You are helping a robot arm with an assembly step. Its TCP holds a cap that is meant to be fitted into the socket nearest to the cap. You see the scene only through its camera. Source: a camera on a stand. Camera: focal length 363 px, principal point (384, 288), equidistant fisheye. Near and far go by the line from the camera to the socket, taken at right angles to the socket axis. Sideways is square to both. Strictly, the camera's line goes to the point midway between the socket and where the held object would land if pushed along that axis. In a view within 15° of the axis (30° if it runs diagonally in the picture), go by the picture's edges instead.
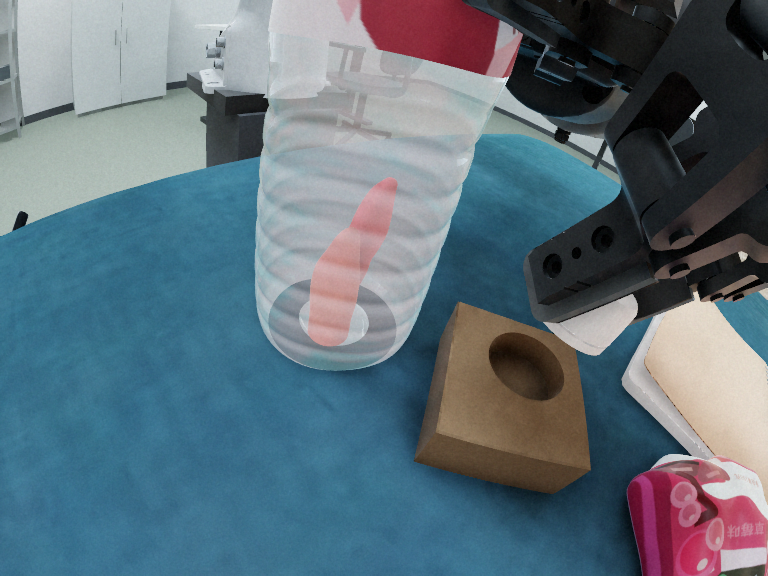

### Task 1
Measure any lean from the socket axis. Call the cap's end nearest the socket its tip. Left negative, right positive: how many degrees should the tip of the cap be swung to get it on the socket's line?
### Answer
6.1°
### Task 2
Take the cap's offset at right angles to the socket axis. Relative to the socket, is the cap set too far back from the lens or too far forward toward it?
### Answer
Too far forward toward the lens, 1 mm.
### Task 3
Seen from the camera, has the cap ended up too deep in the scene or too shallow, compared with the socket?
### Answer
Too shallow
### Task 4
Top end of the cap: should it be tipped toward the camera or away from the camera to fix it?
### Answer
toward
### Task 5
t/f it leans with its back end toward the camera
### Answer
false
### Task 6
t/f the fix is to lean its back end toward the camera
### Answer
true
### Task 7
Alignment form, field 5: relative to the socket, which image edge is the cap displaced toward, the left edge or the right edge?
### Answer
Right edge
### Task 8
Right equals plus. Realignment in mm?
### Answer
-2 mm
